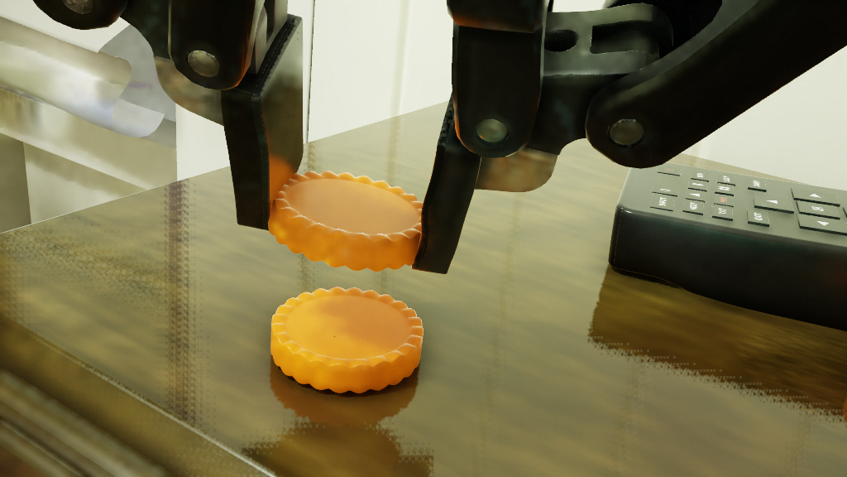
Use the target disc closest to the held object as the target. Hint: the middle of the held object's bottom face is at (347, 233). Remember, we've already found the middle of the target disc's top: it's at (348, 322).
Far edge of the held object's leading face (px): (350, 203)
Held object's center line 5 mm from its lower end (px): (351, 210)
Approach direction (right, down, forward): [-0.10, 0.91, 0.40]
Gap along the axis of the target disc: 20.6 mm
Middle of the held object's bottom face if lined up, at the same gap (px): (354, 232)
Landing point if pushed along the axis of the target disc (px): (341, 323)
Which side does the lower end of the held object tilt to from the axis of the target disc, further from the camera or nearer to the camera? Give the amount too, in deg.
Further, 1°
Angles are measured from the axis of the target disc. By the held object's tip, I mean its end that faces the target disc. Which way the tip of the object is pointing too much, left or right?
It points too much to the left.
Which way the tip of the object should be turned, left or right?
It should be turned to the right.
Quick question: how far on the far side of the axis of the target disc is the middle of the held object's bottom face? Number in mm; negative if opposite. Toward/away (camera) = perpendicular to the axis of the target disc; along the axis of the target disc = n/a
-0.7
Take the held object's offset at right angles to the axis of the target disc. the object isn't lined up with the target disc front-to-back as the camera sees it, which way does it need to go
back, away from the camera
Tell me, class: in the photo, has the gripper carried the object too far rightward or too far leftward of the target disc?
It has carried it too far leftward.
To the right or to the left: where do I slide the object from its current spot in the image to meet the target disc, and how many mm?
To the right, 1.4 mm
